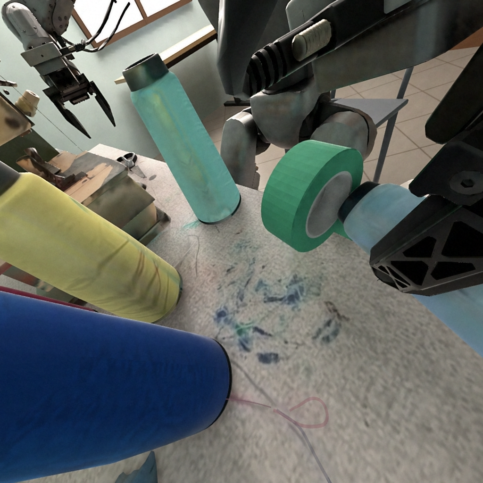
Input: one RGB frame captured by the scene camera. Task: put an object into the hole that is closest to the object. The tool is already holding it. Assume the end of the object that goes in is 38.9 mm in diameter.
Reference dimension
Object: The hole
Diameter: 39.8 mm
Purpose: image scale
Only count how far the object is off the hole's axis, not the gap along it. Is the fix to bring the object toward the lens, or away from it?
Toward the lens, 19.5 mm.
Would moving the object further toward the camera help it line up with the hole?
Yes
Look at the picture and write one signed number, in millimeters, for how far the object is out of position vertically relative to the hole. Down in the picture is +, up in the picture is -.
-9.2 mm
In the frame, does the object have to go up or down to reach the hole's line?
It has to go down in the frame.
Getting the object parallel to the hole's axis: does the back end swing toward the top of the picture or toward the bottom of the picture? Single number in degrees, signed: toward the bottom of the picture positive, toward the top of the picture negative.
-12
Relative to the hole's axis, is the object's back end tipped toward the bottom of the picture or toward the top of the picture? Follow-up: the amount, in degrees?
down, 12°
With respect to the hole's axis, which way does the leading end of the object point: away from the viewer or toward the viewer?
toward
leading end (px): (352, 199)
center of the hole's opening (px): (329, 207)
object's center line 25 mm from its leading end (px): (388, 223)
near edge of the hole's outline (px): (314, 202)
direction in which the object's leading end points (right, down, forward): [-0.56, -0.66, 0.49]
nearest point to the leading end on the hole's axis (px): (333, 209)
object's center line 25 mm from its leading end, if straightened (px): (394, 215)
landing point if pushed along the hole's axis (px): (348, 198)
